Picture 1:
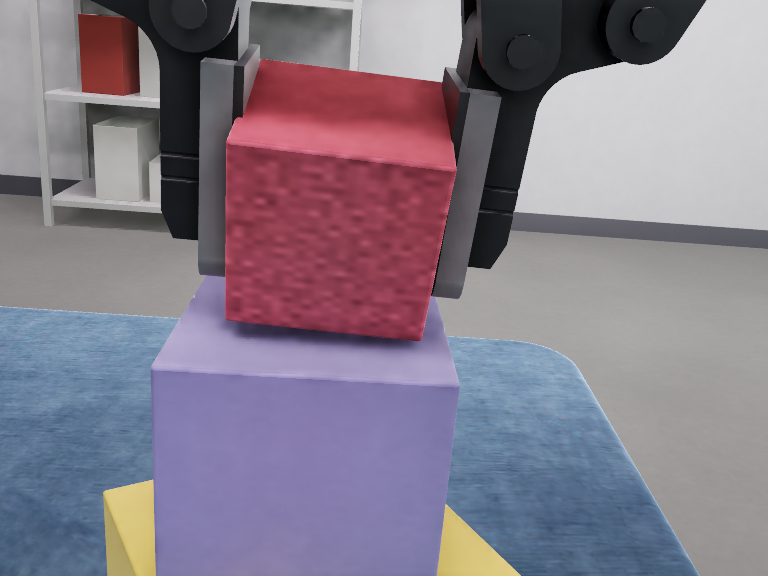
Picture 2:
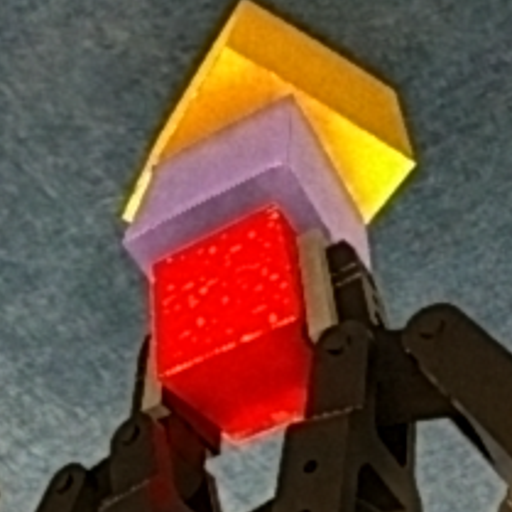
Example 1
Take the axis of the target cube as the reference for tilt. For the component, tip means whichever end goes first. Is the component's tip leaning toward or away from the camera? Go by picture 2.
It's leaning toward the camera.

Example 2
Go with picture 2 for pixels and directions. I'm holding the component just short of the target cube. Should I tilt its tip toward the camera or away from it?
Away from the camera.

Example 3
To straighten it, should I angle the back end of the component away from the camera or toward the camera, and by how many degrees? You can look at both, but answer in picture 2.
Toward the camera, 12 degrees

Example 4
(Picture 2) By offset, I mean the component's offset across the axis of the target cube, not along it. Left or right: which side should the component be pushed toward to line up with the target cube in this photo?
right

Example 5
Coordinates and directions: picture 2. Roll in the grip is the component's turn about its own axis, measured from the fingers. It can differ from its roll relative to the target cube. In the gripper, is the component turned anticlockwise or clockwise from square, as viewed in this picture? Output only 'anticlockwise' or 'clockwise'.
clockwise

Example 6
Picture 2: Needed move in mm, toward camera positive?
-5.2 mm

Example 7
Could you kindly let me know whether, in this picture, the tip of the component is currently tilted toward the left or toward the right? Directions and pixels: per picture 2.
The tip is tilted toward the left.

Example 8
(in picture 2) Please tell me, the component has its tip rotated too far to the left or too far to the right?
Too far to the left.
